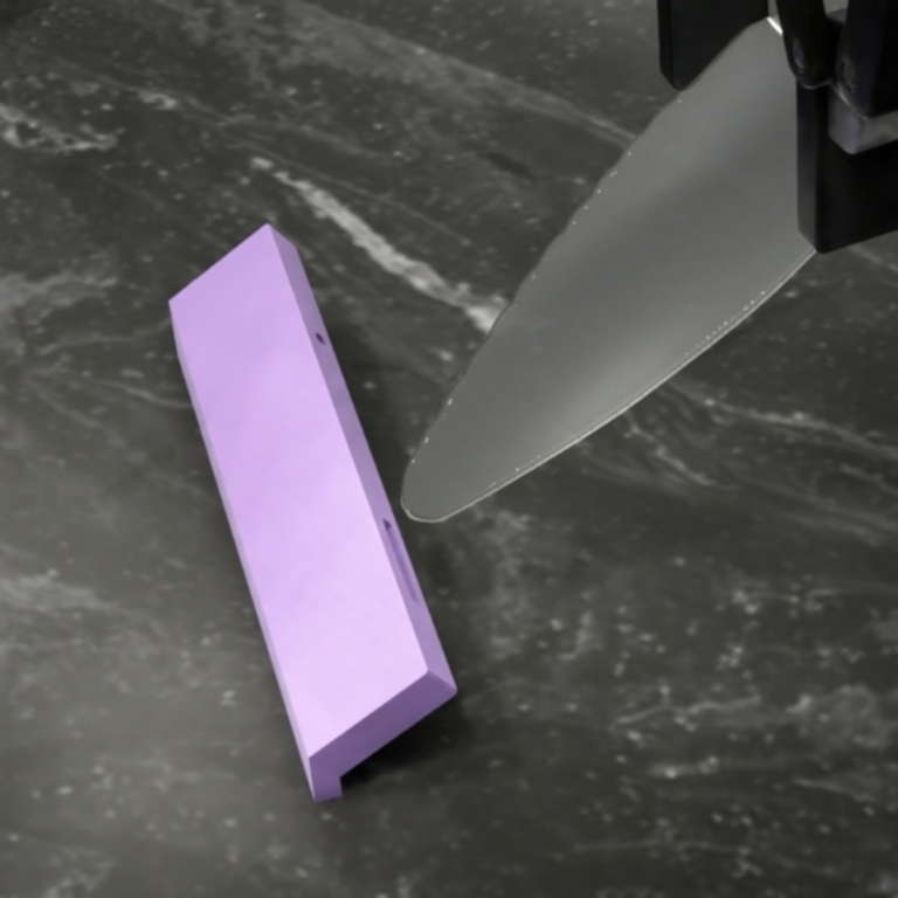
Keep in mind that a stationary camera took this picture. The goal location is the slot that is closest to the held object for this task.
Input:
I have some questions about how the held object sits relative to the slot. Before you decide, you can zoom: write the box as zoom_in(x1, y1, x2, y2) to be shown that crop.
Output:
zoom_in(280, 150, 790, 660)
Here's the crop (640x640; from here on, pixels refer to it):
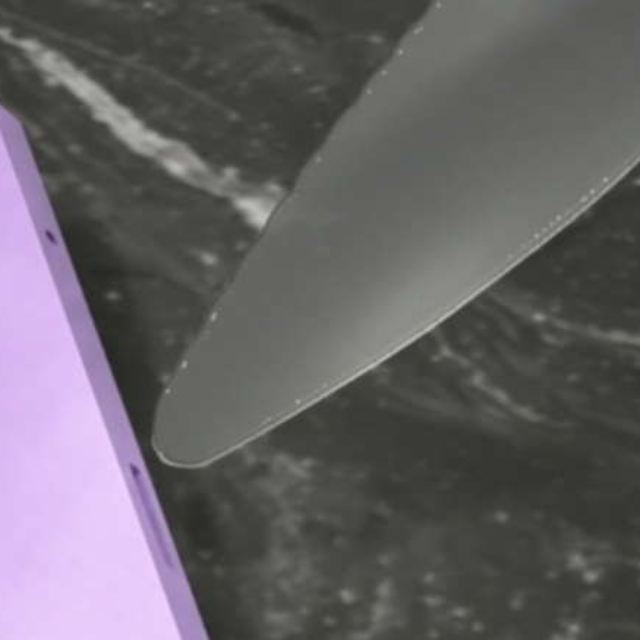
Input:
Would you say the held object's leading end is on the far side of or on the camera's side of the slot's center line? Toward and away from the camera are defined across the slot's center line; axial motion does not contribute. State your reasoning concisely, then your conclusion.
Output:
Leading end at (155, 452), slot at (152, 516)
Gap along the axis ≈ 6.0 mm
Pushed straight in, it lands at (126, 473)
Its miss has a component of 5.0 px away from the camera
Scale that way ≈ 1.9 px/mm
Offset = 5.0 / 1.9 = 2.6 mm
So: far side
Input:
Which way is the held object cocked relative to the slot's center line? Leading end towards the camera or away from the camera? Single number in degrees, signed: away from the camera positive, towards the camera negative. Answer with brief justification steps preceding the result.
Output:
If it were straight, the held object would be seen about 73° from end-on
It's seen about 78° from end-on
Its back end leans 78 - 73 = 5° away from the camera, so its leading end points towards the camera
So: -5
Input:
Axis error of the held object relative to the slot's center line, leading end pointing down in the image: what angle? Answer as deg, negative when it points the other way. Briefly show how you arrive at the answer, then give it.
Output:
Leading end at (155, 452)
50 mm back along its center line: (384, 242)
If it were straight, that would be at (400, 270)
The difference has a component of 31.9 px up in the image
At about 6.37 px/mm, that's 31.9 / 6.37 = 5.0 mm
Its back end leans asin(5.0 / 50) = 6° that way, so its leading end points down in the image
So: +6
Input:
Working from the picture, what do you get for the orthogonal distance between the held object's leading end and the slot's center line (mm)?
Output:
8.4
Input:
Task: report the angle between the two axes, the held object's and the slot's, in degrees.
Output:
8
